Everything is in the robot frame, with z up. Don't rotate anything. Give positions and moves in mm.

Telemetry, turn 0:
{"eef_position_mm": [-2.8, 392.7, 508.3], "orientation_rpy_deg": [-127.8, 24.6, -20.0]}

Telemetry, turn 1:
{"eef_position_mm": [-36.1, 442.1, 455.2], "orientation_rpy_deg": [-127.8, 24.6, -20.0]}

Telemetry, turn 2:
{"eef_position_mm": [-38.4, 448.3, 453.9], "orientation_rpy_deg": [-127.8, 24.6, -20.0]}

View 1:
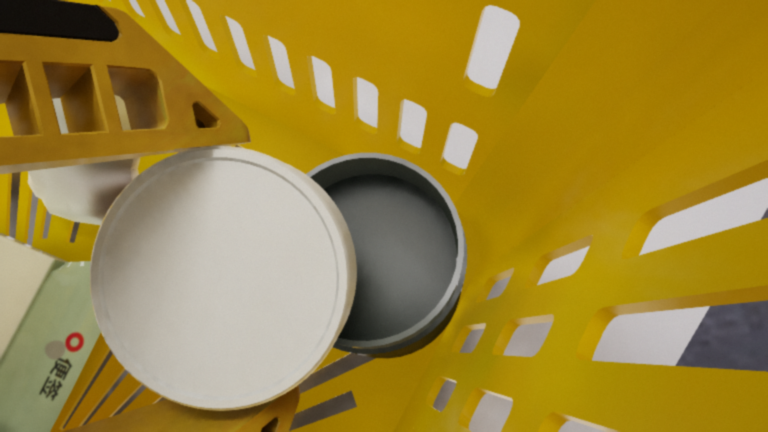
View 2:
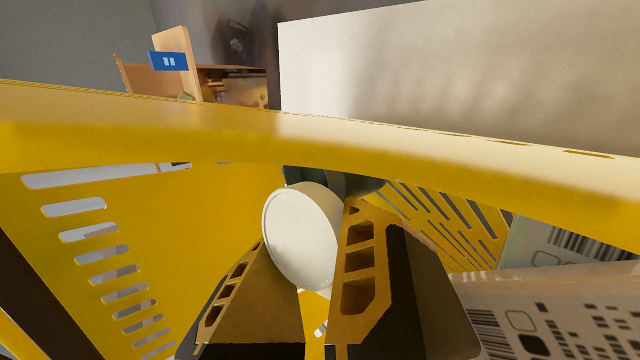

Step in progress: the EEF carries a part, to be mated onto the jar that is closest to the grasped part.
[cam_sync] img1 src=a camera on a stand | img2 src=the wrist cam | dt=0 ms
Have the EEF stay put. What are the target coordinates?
[-38.4, 448.3, 453.9]
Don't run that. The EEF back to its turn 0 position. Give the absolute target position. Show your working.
Now at [-38.4, 448.3, 453.9]
Move by [35.6, -55.6, 54.4]
x: -38.4 + 35.6 = -2.8
y: 448.3 - 55.6 = 392.7
z: 453.9 + 54.4 = 508.3
Final answer: [-2.8, 392.7, 508.3]
